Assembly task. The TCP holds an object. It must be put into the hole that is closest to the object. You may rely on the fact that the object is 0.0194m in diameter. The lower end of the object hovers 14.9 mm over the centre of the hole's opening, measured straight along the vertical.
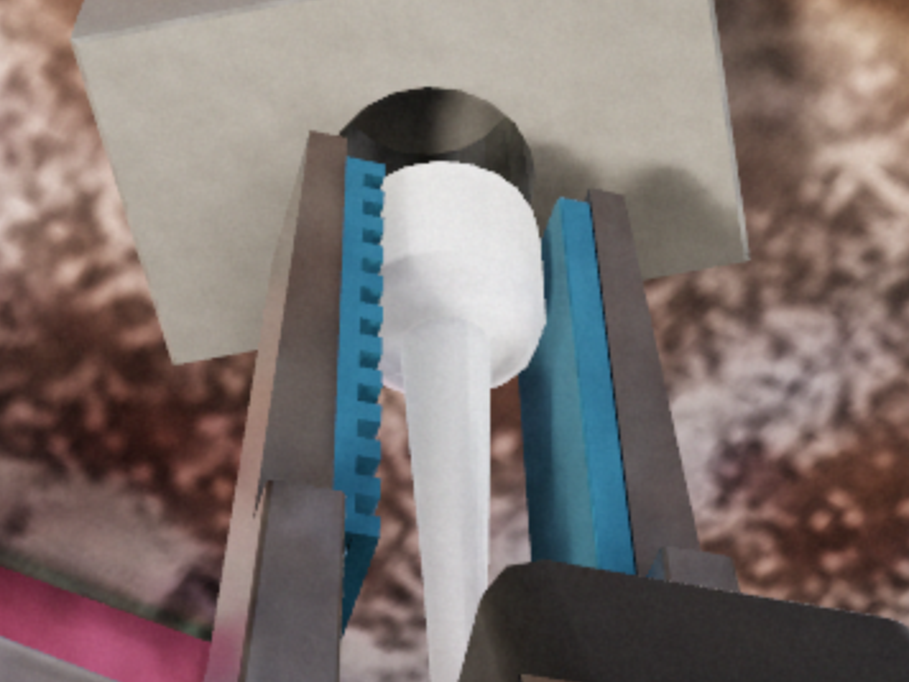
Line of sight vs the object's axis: 41°
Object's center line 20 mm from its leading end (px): [447, 380]

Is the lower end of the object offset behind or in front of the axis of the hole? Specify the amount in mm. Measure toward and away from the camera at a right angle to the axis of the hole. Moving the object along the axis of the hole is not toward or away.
In front, 2.0 mm

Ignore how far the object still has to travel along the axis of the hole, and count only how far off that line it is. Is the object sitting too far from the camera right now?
No
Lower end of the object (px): [440, 236]

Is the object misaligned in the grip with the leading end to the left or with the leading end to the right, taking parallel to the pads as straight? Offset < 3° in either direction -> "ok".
ok
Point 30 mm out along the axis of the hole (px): [436, 338]
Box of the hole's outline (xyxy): [326, 87, 535, 270]
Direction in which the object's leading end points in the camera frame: [-0.05, -0.61, 0.79]
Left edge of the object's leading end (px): [342, 240]
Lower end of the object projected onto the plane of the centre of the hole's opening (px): [437, 164]
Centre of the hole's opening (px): [430, 181]

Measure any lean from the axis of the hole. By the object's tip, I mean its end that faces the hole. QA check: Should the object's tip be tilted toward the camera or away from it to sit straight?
The tip should be tilted 10° away from the camera.

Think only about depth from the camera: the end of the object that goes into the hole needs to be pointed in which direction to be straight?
Away from the camera
